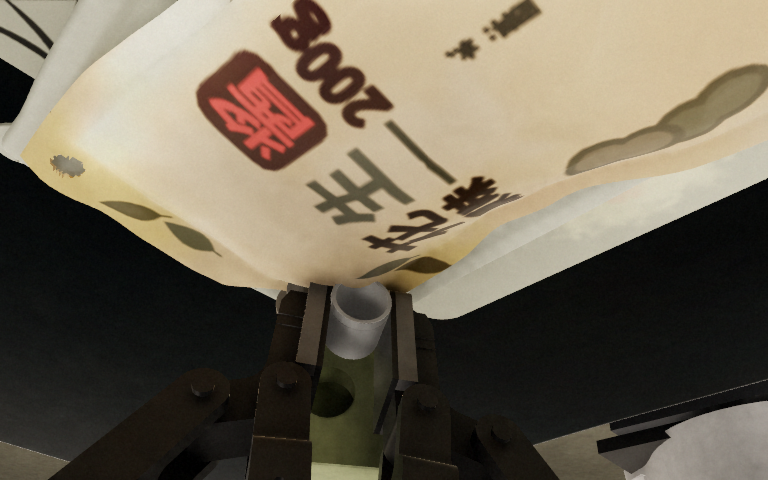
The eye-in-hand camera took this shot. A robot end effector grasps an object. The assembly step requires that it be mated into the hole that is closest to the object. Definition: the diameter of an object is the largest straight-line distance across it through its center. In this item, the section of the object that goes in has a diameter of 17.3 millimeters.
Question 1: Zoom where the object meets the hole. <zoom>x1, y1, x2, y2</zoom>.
<zoom>230, 290, 400, 460</zoom>
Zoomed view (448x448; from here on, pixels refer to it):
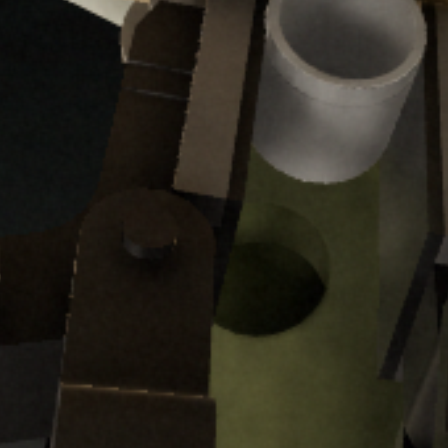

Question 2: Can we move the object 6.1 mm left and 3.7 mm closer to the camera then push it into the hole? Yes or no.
No. Tilt the object's rear end 8.5° left and 5.5° closer to the camera, pivoting on its leading end. Then make that move, and slide it straight in.
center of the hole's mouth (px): x=258, y=267
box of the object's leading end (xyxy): [241, 64, 388, 187]
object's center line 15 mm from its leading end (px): x=340, y=44
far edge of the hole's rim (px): x=261, y=202
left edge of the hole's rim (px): x=186, y=266
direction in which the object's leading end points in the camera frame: [-0.22, 0.68, 0.70]
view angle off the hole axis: 25.0°
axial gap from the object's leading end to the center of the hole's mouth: 30.2 mm
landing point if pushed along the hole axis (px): x=307, y=242
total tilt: 10.2°
